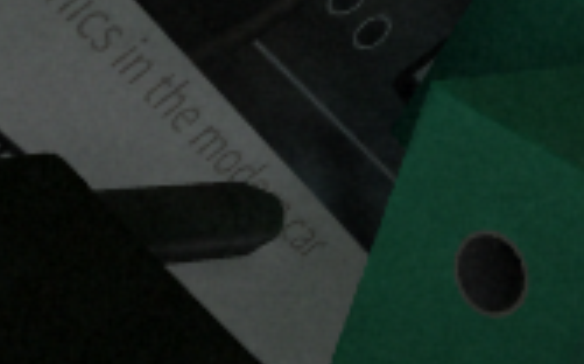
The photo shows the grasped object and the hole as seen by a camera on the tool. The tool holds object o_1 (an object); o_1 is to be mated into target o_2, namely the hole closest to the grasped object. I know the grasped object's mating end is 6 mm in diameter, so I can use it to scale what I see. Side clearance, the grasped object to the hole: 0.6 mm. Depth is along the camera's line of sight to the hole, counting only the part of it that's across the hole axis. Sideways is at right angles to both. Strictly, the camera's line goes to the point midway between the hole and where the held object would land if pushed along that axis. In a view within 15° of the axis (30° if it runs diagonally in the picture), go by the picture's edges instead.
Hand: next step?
Tilt the object's rear end 3.9 degrees toward the bottom of the picture, pivoting on its leading end. Move the object 9.3 mm toward the bottom of the picture and 1.2 mm to the near side. Then guide it straight in.

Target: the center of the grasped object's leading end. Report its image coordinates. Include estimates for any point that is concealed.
(266,215)

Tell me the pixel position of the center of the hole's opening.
(490,273)

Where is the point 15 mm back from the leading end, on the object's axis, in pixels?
(136,227)

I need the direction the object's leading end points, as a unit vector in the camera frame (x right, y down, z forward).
[0.70, 0.11, 0.71]

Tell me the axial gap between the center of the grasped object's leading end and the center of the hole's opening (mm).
29.0 mm

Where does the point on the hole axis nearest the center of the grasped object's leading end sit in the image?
(305,327)

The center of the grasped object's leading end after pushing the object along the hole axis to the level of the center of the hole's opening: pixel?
(453,179)
